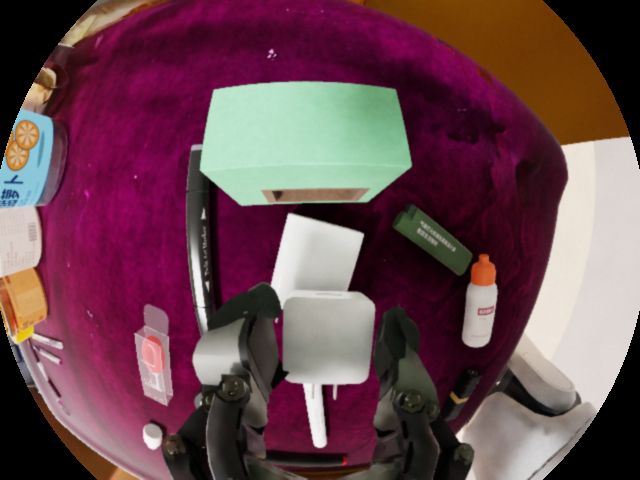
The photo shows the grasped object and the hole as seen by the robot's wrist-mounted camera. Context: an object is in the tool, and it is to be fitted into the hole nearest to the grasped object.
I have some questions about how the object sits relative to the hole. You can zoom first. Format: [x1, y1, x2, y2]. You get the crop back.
[160, 130, 510, 480]
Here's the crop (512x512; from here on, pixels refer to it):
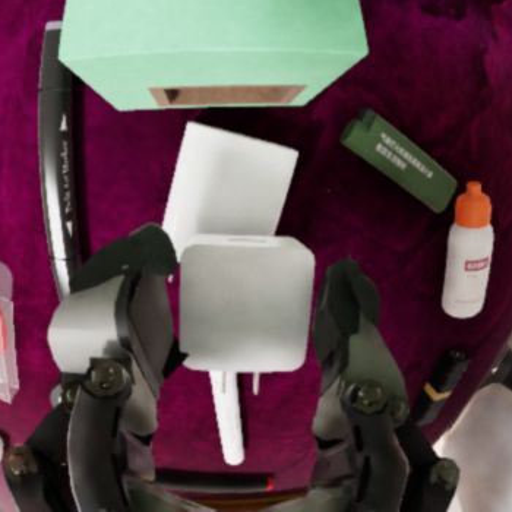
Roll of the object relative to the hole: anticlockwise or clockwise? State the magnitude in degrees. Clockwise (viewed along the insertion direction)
Anticlockwise, 4°
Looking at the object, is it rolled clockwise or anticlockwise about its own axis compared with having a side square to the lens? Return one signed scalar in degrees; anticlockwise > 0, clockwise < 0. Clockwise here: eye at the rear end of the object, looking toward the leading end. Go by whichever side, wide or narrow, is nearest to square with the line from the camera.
-4
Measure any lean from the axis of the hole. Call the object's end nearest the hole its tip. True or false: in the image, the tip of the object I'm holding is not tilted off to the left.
True
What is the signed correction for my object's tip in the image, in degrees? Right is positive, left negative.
-5°
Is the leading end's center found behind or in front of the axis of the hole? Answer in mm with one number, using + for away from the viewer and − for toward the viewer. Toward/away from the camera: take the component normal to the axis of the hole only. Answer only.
-5.8
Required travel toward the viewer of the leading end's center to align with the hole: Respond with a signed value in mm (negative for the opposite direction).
-5.8
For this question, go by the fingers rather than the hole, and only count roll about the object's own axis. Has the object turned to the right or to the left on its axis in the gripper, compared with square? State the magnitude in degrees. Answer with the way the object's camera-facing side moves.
Right, 2°
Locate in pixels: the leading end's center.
(247, 240)
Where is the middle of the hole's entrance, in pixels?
(226, 95)
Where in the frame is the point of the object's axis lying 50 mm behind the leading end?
(240, 364)
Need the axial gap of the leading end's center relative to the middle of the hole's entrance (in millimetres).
53.0 mm
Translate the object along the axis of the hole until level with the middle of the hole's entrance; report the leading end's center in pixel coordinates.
(241, 91)
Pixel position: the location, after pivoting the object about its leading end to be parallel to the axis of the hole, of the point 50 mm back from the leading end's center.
(251, 363)
